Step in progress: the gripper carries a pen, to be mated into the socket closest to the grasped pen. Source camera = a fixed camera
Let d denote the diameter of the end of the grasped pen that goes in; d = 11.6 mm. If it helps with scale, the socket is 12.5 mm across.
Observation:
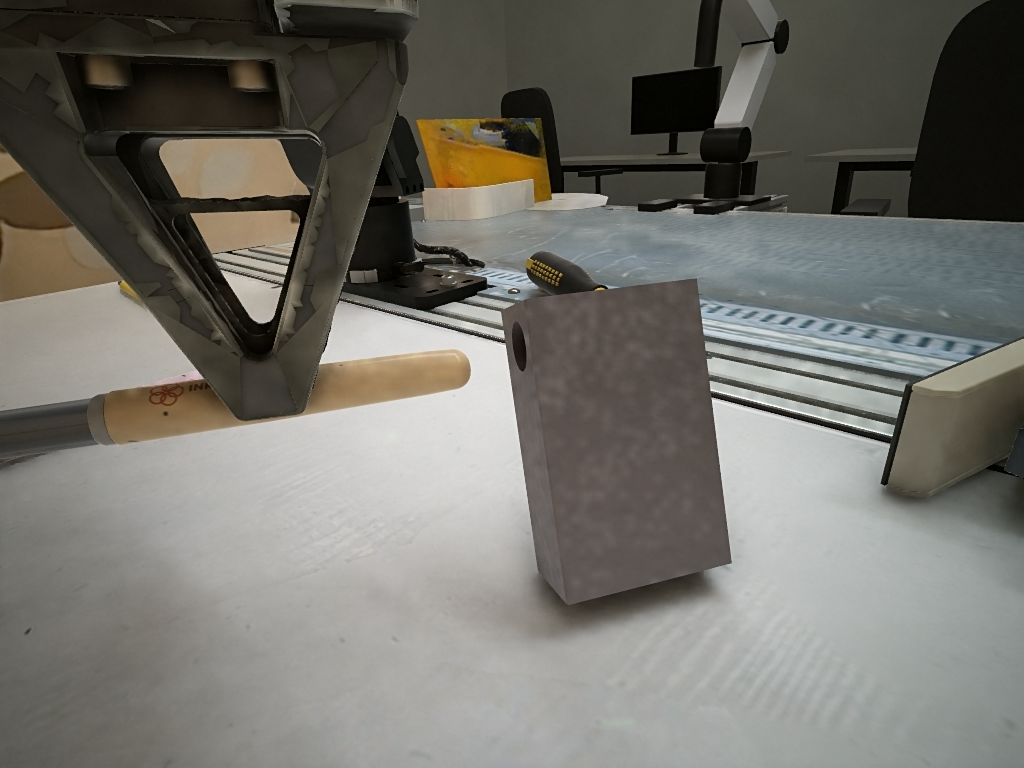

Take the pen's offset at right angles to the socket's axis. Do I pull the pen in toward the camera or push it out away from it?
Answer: Pull it in toward the camera, 8.2 mm.
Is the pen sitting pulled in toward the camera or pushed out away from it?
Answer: Pushed out away from the camera, 8.2 mm.
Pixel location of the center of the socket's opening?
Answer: [519, 346]
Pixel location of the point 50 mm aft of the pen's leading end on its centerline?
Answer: [262, 397]
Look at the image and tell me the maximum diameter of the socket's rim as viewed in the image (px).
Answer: 51 px
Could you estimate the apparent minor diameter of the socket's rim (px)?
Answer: 13 px
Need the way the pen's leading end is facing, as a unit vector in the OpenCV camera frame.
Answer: [0.96, -0.15, 0.24]
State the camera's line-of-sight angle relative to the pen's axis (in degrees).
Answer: 80°
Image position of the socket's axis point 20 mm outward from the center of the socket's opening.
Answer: [438, 357]
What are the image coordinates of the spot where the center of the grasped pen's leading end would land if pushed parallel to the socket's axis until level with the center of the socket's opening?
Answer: [513, 360]
